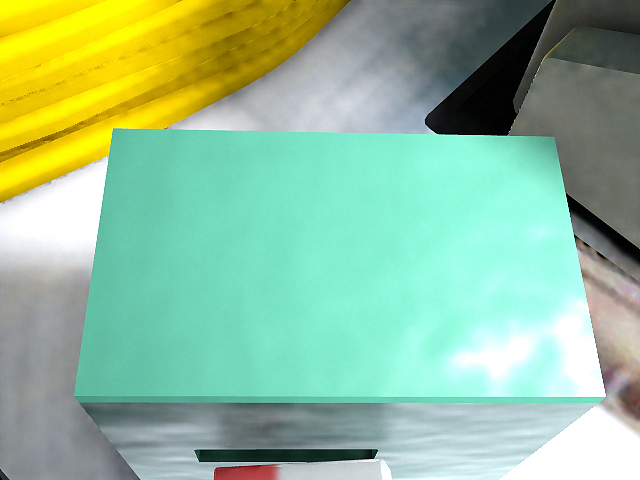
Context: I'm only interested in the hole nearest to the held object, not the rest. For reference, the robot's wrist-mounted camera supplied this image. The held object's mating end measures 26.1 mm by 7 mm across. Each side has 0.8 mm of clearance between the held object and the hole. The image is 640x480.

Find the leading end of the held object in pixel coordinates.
(302,467)

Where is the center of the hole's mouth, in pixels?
(286,455)

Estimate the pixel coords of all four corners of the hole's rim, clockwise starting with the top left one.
(193,449), (378,449), (372,461), (199,462)

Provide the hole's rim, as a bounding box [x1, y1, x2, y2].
[193, 449, 378, 462]

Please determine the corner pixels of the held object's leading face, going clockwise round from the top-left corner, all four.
(213,466), (384,457), (391,468), (228,476)

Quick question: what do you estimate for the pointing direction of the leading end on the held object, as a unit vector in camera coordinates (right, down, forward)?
[0.00, -0.87, 0.49]

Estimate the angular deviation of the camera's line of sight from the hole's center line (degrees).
77°

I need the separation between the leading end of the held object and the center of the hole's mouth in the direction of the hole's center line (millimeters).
2.8 mm

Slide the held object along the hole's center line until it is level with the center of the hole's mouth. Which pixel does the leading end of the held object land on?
(302,448)

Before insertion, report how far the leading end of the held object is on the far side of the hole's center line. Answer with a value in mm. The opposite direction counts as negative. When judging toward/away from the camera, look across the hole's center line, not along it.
-4.9

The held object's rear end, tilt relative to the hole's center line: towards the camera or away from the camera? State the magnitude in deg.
Towards, 1°

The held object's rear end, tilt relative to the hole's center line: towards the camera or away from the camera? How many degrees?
Towards, 1°

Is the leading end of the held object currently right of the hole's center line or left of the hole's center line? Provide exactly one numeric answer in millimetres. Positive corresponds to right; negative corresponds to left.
2.4

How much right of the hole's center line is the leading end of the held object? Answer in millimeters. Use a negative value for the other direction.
2.4

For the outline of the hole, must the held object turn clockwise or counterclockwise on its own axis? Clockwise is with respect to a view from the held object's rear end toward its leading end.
Clockwise
